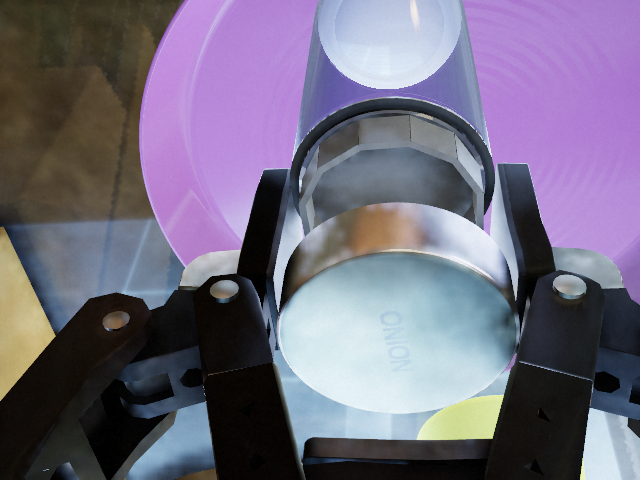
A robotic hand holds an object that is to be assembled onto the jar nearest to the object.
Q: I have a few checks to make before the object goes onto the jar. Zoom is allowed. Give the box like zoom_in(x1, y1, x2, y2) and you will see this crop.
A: zoom_in(240, 80, 580, 420)
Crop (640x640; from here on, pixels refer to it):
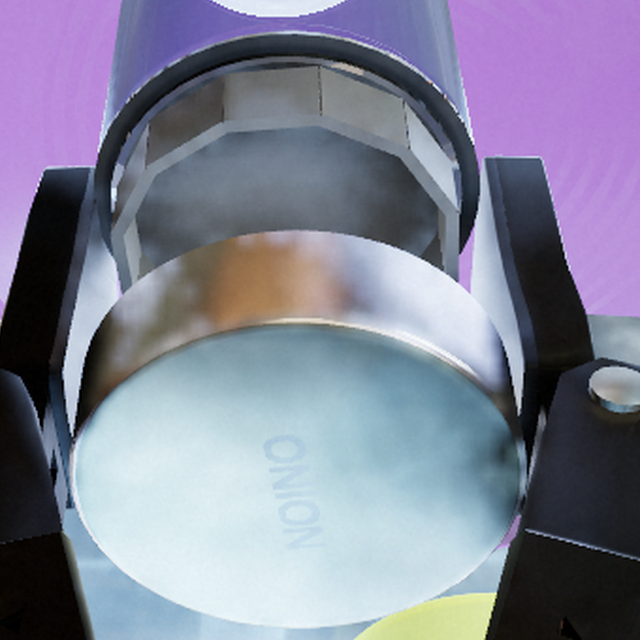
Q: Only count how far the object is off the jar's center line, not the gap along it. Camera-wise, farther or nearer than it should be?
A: Farther
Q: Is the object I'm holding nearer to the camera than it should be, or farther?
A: It's farther than it should be.
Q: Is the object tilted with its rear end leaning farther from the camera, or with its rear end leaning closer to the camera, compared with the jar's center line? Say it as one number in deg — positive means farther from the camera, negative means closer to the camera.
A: -1
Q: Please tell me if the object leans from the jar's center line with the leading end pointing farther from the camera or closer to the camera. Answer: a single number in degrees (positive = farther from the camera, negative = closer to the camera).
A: 1
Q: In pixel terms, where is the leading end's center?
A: (293, 399)
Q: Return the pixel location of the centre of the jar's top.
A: (285, 259)
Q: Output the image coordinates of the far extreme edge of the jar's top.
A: (287, 384)
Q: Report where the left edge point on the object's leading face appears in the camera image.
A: (82, 400)
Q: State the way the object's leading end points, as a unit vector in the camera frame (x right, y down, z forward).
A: [0.06, -0.64, 0.77]
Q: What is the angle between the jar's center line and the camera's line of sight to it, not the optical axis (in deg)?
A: 40 deg
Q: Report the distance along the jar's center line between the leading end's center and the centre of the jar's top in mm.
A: 15.0 mm
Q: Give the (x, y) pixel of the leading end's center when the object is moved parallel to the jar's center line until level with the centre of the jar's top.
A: (291, 302)
